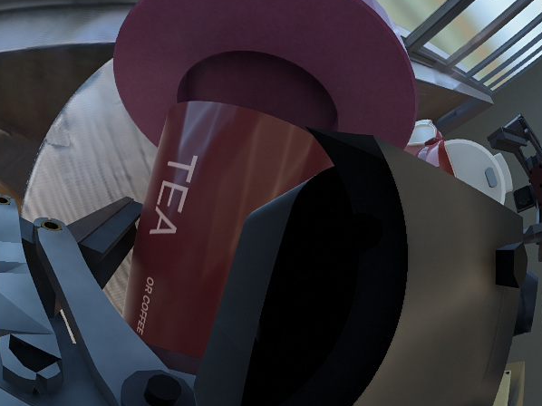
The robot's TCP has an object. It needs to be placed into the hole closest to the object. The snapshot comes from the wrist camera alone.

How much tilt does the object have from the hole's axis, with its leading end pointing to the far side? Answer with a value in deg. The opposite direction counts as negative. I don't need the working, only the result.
-22
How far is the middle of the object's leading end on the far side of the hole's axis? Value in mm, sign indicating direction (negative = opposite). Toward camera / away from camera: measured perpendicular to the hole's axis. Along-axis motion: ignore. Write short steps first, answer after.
Leading end at (251, 143), hole at (254, 120)
Gap along the axis ≈ 19.3 mm
Pushed straight in, it lands at (259, 114)
Its miss has a component of 7.3 px to the near side
Scale that way ≈ 1.27 px/mm
Offset = 7.3 / 1.27 = 5.7 mm
=> -5.7
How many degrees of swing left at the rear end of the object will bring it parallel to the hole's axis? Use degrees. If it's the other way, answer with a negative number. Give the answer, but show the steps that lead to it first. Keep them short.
Leading end at (251, 143)
50 mm back along its center line: (218, 244)
If it were straight, that would be at (222, 241)
The difference has a component of 2.7 px left
At about 2.35 px/mm, that's 2.7 / 2.35 = 1.1 mm
Its rear end leans asin(1.1 / 50) = 1° that way, so its leading end points right
=> -1
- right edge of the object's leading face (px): (332, 169)
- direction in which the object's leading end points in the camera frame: [0.31, -0.93, 0.18]
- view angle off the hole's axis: 48°
